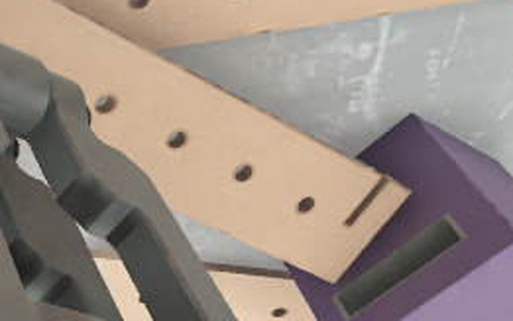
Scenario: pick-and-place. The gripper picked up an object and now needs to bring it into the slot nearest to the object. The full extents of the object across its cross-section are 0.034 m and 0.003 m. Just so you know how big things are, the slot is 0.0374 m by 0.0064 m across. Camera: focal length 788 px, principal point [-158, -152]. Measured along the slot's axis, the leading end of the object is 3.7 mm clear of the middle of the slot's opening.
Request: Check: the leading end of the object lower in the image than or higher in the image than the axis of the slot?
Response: higher
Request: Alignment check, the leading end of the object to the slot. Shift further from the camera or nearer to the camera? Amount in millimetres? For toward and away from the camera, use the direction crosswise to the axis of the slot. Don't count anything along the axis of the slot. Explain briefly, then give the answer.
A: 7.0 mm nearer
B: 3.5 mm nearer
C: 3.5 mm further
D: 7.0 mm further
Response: Leading end at [368, 234], slot at [396, 268]
Gap along the axis ≈ 3.7 mm
Pushed straight in, it lands at [376, 238]
Its miss has a component of 27.5 px further from the camera
Scale that way ≈ 3.94 px/mm
Offset = 27.5 / 3.94 = 7.0 mm
So: A
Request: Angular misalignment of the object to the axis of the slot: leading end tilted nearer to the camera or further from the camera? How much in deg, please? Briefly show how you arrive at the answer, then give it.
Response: If it were straight, the object would be seen about 35° from end-on
It's seen about 35° from end-on
Its rear end leans 35 - 35 = 0°
So: 0°
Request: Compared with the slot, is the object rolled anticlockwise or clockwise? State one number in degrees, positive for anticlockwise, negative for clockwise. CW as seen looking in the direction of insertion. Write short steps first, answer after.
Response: Across its leading end, its midline runs from [329, 279] to [407, 187]
Matched to the slot, that would run from [321, 268] to [417, 197]
So it's rolled about 12° anticlockwise
So: 12
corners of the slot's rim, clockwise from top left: [335, 294], [444, 217], [461, 239], [349, 317]
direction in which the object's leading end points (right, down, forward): [0.84, 0.46, 0.28]
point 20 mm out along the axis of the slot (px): [346, 244]
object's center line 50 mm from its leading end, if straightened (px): [241, 173]
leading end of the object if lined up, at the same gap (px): [387, 264]
